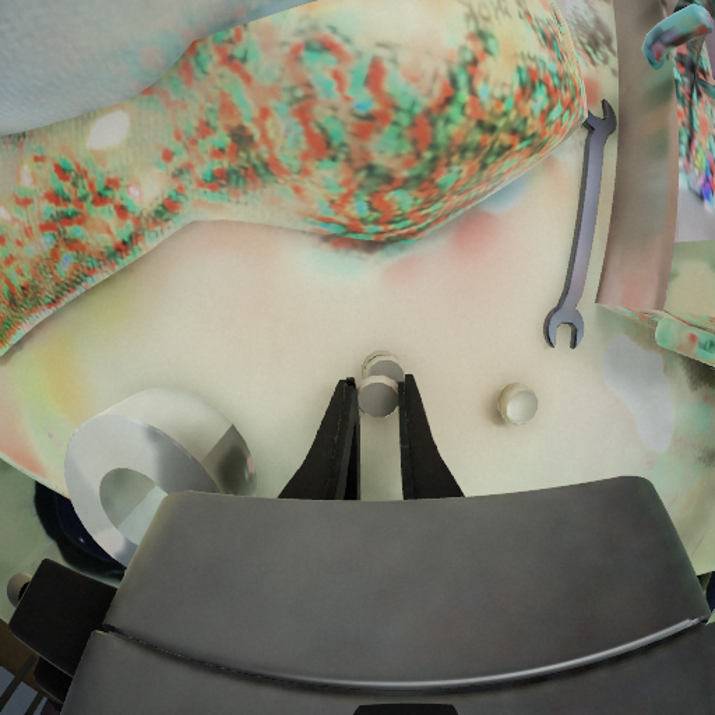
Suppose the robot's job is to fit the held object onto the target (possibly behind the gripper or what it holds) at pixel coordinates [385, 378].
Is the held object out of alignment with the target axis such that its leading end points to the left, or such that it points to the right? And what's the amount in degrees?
9° right

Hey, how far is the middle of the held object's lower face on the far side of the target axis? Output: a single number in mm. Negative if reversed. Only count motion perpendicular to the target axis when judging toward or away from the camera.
4

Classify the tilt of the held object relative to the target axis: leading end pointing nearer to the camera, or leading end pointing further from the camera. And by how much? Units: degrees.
Hard to tell from this view: somewhere between 22° nearer and 6° further. A closer look or another angle would help.

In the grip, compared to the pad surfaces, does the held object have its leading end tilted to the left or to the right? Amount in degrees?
0°

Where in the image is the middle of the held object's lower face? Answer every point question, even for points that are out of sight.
(378,394)

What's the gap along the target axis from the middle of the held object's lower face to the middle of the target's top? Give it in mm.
Hard to tell from nearly end-on: probably 1 to 16 mm. A look from the side would help.

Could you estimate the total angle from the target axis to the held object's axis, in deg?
14
